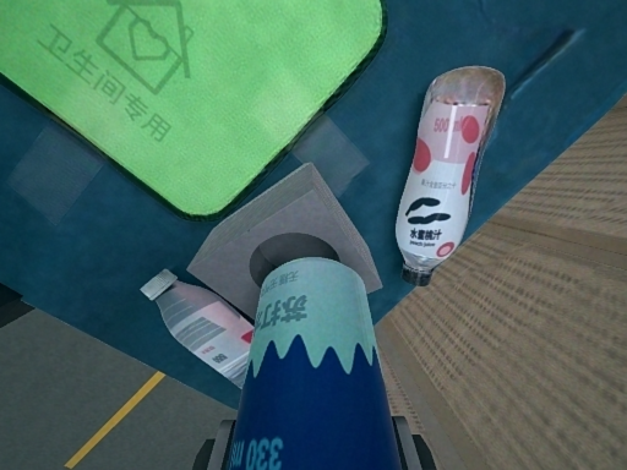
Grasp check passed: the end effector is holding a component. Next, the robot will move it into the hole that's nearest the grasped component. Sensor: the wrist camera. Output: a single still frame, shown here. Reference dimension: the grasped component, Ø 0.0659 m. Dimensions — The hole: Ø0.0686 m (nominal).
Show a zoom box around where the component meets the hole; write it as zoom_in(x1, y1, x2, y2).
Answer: zoom_in(100, 80, 490, 470)
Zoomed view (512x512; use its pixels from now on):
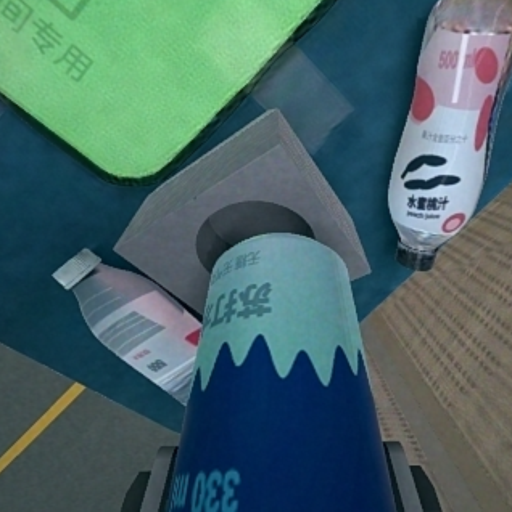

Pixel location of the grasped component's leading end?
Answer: (279, 266)

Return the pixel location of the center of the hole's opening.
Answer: (256, 250)

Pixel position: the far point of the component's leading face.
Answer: (278, 294)

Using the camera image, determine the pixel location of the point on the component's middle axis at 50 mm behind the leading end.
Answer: (280, 374)

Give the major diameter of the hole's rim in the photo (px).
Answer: 121 px

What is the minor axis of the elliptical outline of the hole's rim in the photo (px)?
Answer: 89 px

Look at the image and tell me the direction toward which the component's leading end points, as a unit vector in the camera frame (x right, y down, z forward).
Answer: [-0.01, -0.68, 0.73]

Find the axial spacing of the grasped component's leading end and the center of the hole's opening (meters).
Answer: 0.0177 m

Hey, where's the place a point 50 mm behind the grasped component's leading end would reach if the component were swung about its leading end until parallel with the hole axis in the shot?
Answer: (282, 365)

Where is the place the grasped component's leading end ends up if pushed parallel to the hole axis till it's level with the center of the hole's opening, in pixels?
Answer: (279, 243)

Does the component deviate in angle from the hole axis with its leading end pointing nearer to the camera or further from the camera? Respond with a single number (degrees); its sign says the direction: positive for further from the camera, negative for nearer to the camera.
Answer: -9

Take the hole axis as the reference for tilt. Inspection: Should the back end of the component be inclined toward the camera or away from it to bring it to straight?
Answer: The back end should be inclined 9° toward the camera.

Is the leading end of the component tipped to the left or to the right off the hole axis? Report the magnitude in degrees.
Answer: right, 1 degree

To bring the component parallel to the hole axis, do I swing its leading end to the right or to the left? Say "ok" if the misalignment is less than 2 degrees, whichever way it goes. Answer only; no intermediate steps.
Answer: ok

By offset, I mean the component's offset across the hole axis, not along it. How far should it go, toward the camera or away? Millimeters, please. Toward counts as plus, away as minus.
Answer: -6.0 mm

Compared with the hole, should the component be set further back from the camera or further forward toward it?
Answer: Further back

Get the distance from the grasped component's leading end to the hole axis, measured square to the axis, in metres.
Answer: 0.0140 m
